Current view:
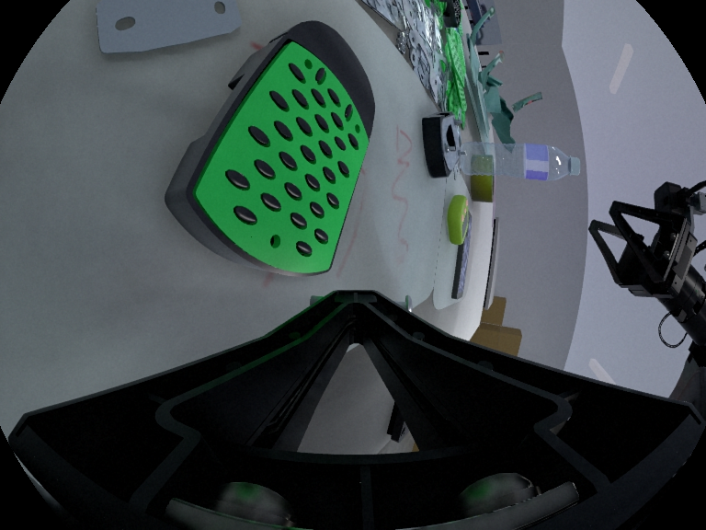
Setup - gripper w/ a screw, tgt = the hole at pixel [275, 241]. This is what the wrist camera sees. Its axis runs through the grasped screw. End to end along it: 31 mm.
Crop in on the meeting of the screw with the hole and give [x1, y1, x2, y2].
[170, 180, 350, 360]
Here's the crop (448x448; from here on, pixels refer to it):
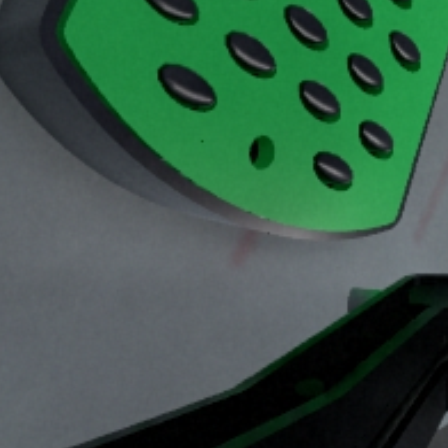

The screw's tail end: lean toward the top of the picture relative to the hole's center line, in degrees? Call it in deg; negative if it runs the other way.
7

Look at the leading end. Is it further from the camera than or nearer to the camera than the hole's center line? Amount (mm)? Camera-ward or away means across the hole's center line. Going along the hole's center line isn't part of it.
10.2 mm further

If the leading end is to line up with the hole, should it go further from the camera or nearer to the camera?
nearer

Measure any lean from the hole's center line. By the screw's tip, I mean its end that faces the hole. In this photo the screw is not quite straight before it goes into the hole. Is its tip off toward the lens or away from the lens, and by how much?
Toward the lens, 24°

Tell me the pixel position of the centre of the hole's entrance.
(262, 152)

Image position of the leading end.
(351, 302)

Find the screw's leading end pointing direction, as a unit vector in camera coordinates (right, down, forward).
[-0.99, -0.05, 0.13]

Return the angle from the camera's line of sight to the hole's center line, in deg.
41

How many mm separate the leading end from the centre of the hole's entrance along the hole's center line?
10.7 mm

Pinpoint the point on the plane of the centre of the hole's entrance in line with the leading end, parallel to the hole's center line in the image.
(293, 285)
